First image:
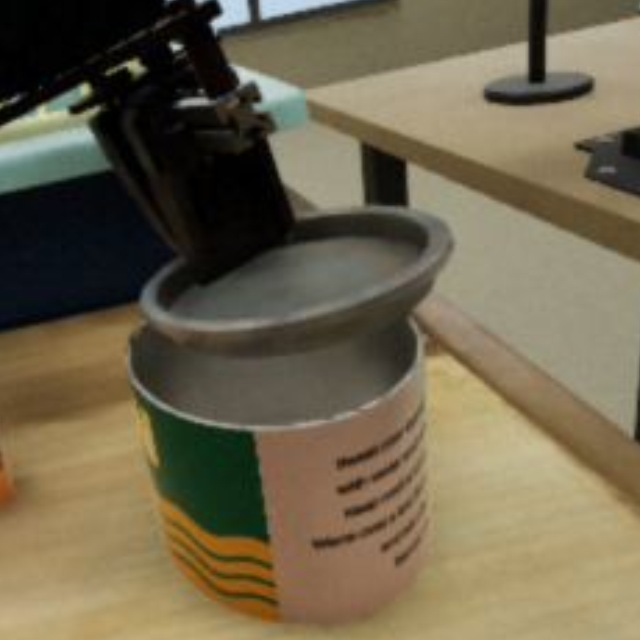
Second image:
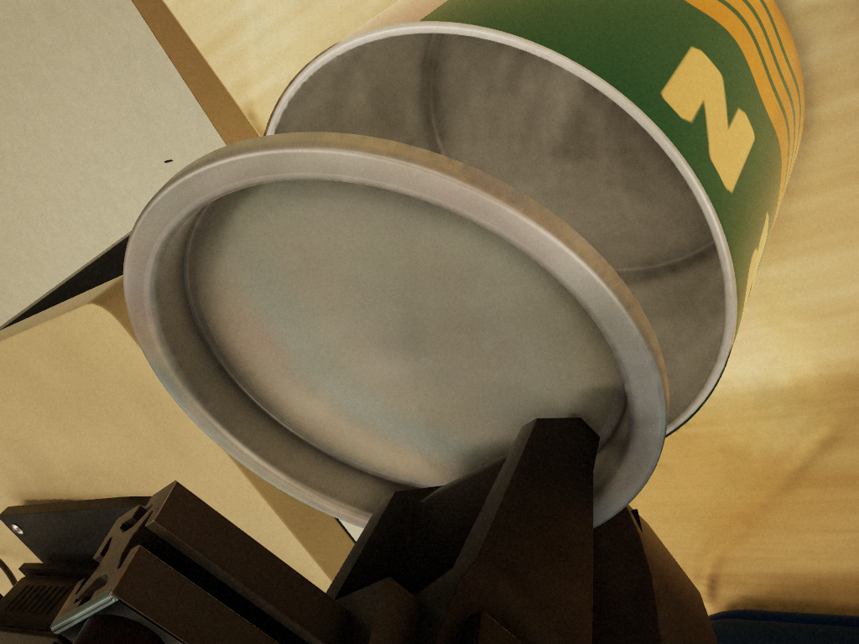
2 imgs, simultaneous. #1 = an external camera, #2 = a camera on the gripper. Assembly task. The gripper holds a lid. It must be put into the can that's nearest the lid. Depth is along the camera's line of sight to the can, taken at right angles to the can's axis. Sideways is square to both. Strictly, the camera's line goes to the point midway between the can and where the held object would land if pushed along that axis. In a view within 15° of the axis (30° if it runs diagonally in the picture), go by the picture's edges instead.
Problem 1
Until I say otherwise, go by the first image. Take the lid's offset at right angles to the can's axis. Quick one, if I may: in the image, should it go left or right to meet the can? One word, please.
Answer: left

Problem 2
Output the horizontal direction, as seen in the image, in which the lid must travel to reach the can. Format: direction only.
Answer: left

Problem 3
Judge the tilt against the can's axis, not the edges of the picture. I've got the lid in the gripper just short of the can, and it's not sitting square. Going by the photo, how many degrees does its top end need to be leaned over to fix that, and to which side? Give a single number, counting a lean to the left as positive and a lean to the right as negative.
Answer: -8°

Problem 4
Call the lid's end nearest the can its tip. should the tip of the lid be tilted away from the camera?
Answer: yes

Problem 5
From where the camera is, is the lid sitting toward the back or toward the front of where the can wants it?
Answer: back
